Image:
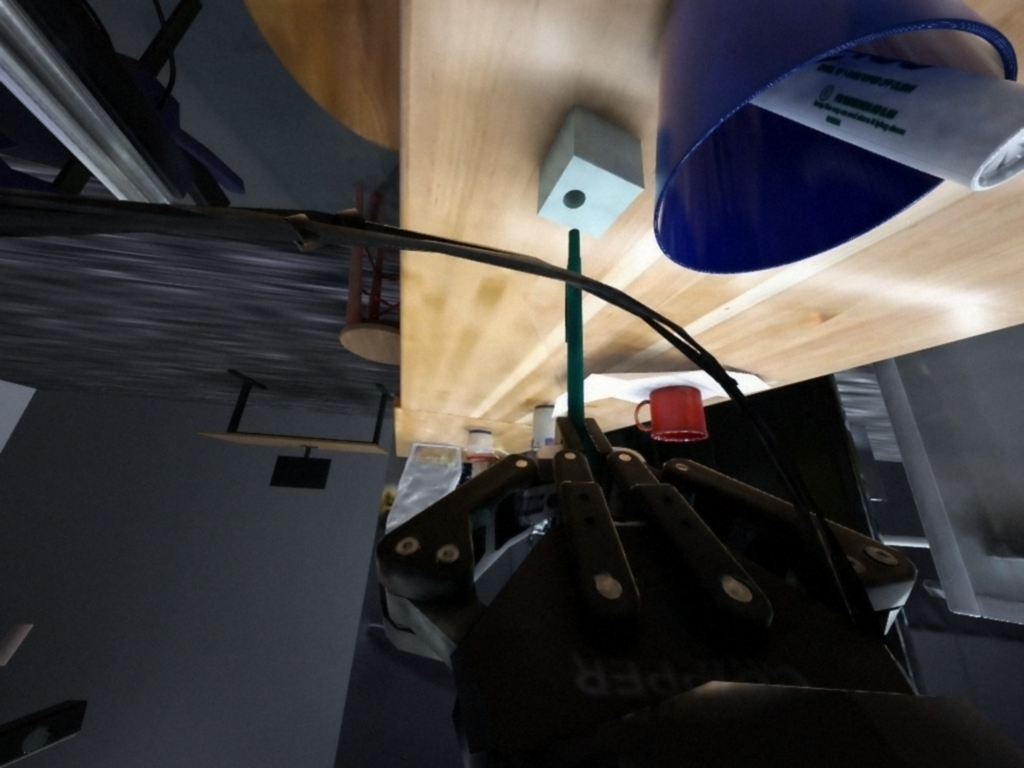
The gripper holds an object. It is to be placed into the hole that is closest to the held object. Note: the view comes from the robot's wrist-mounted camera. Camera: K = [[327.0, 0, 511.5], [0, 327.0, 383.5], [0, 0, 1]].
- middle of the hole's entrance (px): (574, 199)
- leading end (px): (574, 231)
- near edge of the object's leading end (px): (574, 227)
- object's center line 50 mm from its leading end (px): (574, 320)
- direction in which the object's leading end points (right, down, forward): [0.02, -0.99, 0.16]
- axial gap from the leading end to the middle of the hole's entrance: 20 mm
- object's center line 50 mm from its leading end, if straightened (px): (573, 313)
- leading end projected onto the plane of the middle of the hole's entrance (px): (574, 202)
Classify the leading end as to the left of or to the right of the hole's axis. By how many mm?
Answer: 0 mm
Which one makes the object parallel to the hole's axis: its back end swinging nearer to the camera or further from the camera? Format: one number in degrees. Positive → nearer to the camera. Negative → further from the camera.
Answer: 10
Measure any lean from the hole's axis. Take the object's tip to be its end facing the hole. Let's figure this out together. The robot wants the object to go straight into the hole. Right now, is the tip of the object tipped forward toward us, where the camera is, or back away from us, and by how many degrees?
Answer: Forward toward us, 10 degrees.
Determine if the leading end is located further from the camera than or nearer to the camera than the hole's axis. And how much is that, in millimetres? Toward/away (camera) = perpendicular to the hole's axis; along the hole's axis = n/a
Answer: further, 2 mm
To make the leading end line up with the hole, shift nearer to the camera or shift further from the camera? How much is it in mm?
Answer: nearer, 2 mm
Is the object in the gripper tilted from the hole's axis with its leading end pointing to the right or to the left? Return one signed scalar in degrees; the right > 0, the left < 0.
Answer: -1
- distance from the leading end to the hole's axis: 2 mm
